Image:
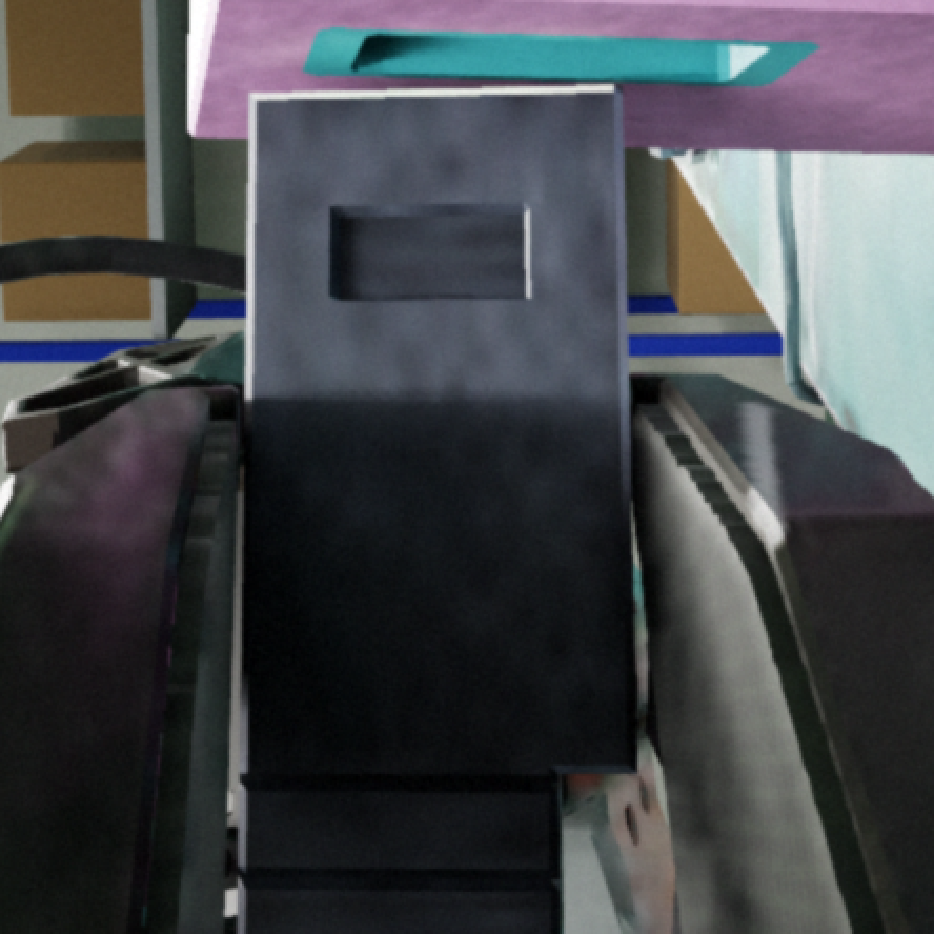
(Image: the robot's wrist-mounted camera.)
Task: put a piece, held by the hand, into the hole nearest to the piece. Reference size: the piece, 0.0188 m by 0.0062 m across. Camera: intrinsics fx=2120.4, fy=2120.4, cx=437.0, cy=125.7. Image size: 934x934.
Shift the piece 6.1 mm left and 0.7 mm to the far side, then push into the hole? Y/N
No. That move goes the wrong way. Twist the piece 13.4° clockwise, as seen from its tail end. Shift the piece 6.1 mm right and 0.7 mm to the far side. Then slide it straight in.

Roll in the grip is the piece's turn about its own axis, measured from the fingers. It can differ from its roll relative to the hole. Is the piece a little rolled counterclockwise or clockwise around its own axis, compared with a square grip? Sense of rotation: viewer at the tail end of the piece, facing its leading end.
Counterclockwise

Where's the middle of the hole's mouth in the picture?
(556, 59)

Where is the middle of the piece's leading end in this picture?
(438, 100)

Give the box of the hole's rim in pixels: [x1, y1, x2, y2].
[348, 33, 772, 82]

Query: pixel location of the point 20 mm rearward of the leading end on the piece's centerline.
(440, 495)

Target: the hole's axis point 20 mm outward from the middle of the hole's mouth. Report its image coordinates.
(563, 448)

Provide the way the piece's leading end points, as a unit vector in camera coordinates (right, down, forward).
[0.00, -0.98, 0.20]

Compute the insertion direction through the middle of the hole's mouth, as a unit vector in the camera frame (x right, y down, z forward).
[-0.01, -0.98, 0.20]

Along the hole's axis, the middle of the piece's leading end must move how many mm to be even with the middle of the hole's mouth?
2.3 mm

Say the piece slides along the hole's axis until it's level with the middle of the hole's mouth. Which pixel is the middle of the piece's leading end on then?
(438, 57)

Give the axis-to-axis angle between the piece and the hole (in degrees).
0.1
